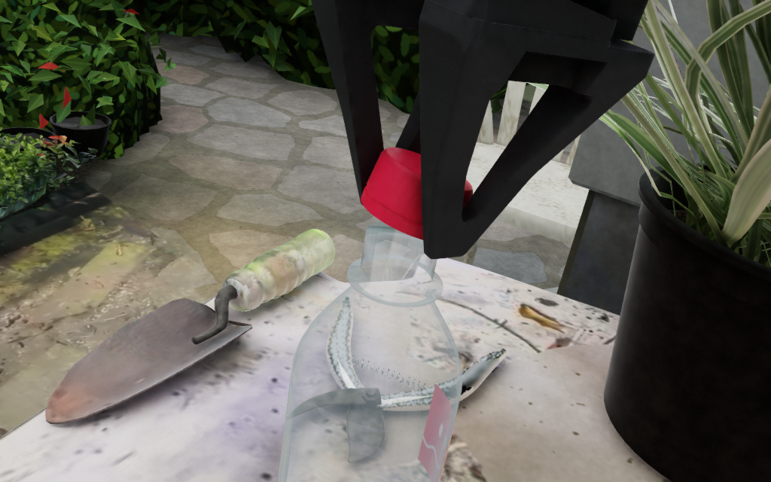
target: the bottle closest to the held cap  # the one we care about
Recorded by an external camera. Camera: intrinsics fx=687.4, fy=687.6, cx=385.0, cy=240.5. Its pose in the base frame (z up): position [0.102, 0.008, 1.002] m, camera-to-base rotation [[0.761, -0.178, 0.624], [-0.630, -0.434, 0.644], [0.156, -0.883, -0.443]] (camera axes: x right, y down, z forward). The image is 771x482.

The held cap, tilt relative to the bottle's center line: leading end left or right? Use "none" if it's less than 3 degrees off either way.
left
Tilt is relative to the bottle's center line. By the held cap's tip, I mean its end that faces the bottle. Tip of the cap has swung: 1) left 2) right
1
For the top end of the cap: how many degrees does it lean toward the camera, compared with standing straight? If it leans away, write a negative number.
-7°
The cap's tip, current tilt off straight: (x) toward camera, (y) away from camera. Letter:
x
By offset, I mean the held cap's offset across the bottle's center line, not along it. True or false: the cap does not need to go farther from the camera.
False
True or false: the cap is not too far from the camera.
True
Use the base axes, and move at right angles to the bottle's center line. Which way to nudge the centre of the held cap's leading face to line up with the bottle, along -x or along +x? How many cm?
+x, 0.3 cm
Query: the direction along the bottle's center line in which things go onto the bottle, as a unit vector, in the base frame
[0.00, 0.00, -1.00]
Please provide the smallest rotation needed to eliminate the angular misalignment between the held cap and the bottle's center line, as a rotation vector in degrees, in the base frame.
[-5, -15, 0]
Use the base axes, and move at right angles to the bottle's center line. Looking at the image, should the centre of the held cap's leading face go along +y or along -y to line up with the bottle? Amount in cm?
+y, 0.3 cm
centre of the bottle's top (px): (403, 236)
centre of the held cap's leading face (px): (406, 217)
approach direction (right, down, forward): [-0.16, 0.88, 0.44]
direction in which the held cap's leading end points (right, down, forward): [-0.40, 0.86, 0.32]
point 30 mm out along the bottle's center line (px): (419, 151)
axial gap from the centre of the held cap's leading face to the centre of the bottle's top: 0.9 cm
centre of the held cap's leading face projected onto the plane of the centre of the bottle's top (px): (401, 242)
